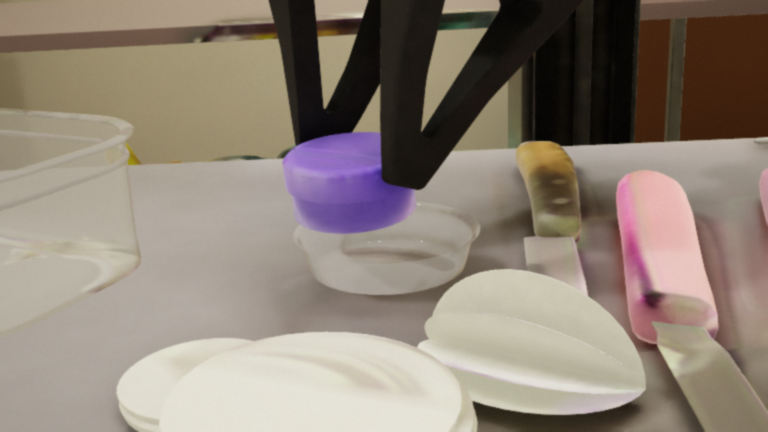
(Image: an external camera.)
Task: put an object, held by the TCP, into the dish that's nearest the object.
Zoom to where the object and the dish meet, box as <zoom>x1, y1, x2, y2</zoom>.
<zoom>180, 20, 560, 400</zoom>
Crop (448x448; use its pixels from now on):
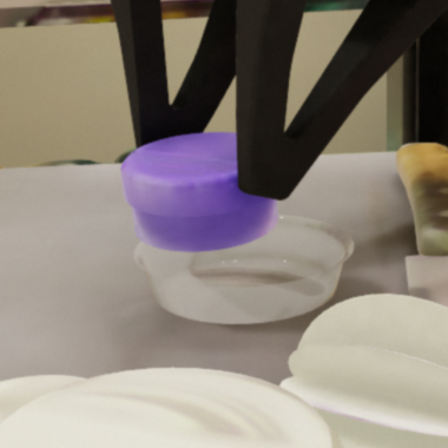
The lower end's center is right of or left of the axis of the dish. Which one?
left
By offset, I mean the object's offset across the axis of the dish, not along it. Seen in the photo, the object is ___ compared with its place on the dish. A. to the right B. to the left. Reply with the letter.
B
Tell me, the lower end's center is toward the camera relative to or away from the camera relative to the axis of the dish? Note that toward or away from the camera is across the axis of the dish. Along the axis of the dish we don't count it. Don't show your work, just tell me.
toward
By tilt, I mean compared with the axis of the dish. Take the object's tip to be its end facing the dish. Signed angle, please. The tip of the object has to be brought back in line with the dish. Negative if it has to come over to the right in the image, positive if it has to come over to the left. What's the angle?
2°
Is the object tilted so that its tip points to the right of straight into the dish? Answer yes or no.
yes
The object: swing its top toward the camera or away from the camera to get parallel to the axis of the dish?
away
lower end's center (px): (206, 222)
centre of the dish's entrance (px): (243, 247)
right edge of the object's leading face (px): (278, 216)
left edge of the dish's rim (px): (139, 253)
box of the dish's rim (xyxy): [140, 216, 347, 285]
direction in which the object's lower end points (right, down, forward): [0.08, 0.92, 0.38]
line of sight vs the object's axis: 68°
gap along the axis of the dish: 11.3 mm
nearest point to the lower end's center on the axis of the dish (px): (241, 208)
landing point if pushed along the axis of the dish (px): (208, 263)
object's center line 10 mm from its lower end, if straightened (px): (204, 185)
